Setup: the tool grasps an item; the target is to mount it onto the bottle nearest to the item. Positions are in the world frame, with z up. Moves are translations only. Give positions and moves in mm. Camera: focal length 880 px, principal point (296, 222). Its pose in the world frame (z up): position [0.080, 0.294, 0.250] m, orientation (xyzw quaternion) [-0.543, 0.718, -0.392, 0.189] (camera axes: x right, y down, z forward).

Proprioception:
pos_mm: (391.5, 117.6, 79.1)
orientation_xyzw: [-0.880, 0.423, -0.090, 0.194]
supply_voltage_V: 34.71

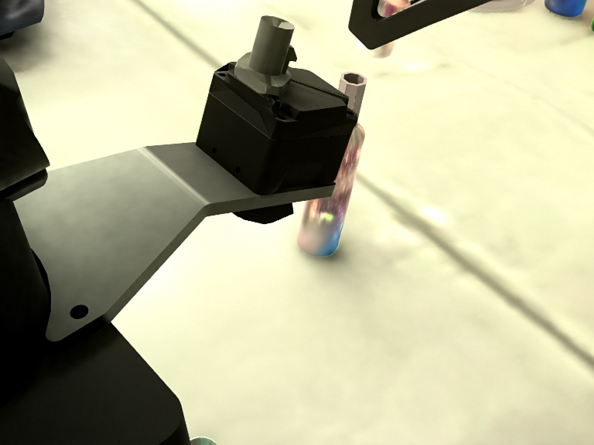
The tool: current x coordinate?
391.5
